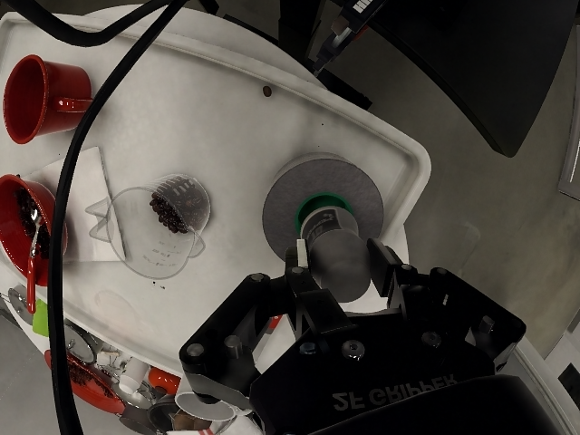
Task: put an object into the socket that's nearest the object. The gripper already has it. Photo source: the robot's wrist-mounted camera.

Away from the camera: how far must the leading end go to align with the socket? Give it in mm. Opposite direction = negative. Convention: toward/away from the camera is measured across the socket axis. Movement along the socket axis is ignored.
-1
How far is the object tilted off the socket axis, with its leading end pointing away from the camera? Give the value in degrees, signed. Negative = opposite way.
+1
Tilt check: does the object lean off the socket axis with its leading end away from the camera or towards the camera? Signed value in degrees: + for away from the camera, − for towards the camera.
+1
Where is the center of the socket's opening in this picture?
(324, 221)
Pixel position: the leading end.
(329, 233)
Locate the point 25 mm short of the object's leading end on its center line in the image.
(334, 248)
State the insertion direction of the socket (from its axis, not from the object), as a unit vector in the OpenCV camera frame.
[0.00, -0.36, 0.93]
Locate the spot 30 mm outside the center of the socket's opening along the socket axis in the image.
(329, 236)
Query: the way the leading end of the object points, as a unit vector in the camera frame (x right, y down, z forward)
[0.00, -0.34, 0.94]
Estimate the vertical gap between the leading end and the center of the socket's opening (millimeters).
25
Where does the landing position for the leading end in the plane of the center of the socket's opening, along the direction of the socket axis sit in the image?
(325, 221)
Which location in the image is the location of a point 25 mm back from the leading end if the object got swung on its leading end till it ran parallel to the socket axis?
(334, 248)
